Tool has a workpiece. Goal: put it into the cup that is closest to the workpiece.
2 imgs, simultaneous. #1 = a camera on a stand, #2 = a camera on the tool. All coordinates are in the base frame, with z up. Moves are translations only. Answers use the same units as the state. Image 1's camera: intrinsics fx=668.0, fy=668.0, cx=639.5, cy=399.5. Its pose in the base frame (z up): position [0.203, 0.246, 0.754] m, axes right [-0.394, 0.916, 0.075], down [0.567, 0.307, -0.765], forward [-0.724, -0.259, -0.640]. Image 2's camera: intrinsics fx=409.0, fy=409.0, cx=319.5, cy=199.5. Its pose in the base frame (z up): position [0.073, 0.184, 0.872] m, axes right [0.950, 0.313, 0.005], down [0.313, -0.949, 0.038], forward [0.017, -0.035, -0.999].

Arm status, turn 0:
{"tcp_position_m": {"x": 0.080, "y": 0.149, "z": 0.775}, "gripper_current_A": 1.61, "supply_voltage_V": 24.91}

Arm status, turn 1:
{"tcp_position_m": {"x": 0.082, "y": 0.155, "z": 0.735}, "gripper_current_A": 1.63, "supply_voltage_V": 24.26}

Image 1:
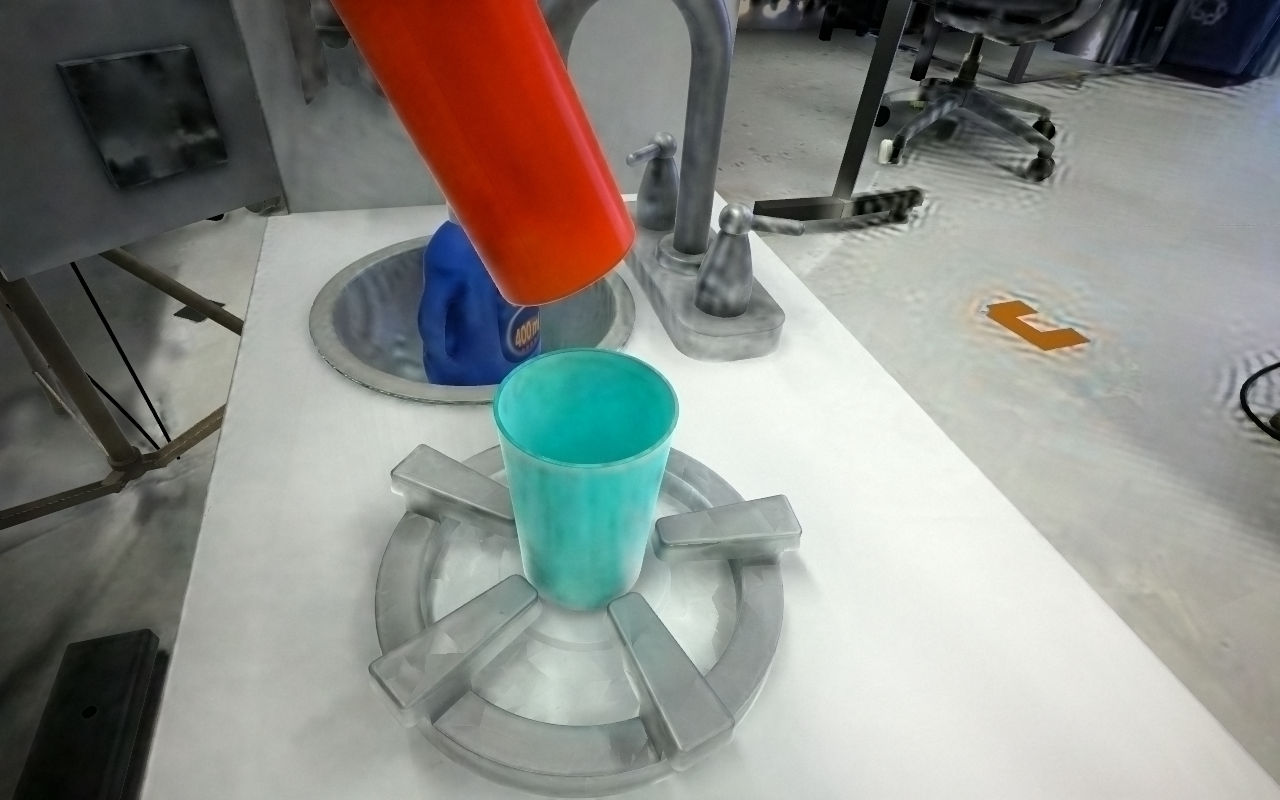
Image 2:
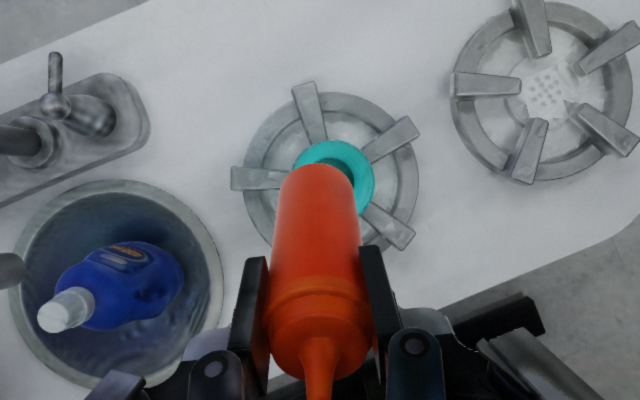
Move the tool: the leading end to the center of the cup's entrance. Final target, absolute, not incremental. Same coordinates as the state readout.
{"x": 0.088, "y": 0.164, "z": 0.700}
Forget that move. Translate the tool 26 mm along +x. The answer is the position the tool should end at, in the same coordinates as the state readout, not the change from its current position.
{"x": 0.108, "y": 0.155, "z": 0.735}
